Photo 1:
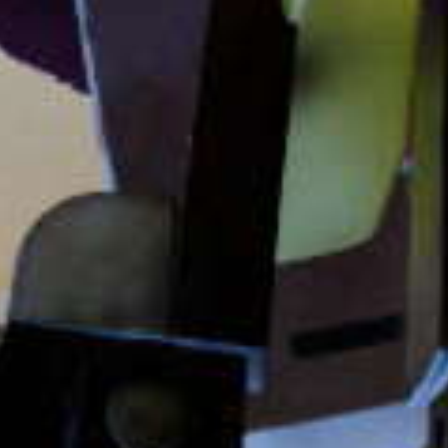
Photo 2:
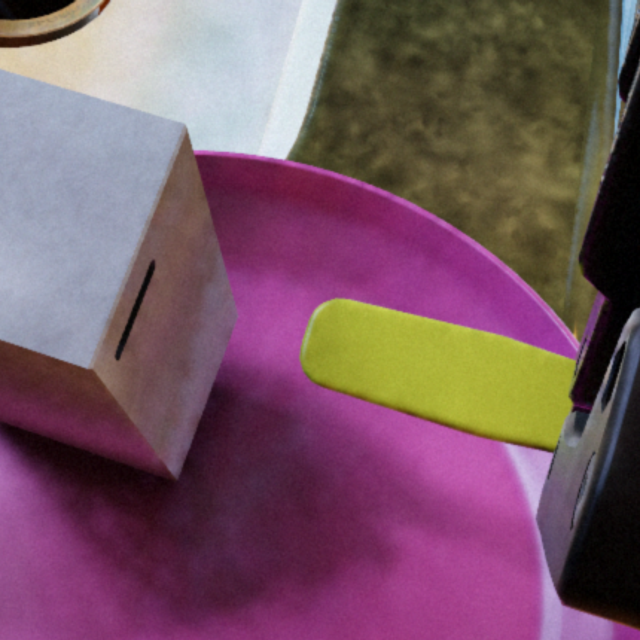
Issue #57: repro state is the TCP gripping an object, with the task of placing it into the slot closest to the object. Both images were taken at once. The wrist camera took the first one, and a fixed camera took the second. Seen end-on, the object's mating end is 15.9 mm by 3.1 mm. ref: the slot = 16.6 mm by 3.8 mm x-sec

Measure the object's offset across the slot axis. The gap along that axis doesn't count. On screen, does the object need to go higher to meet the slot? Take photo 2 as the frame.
No

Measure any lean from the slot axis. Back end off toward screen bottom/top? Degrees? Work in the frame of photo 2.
Toward screen top, 2°

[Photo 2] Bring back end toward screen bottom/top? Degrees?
Toward screen bottom, 2°

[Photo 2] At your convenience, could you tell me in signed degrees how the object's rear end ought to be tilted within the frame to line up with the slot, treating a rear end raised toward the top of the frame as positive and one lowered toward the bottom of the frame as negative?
-2°

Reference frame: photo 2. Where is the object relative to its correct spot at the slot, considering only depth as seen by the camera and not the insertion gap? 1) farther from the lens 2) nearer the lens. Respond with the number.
1
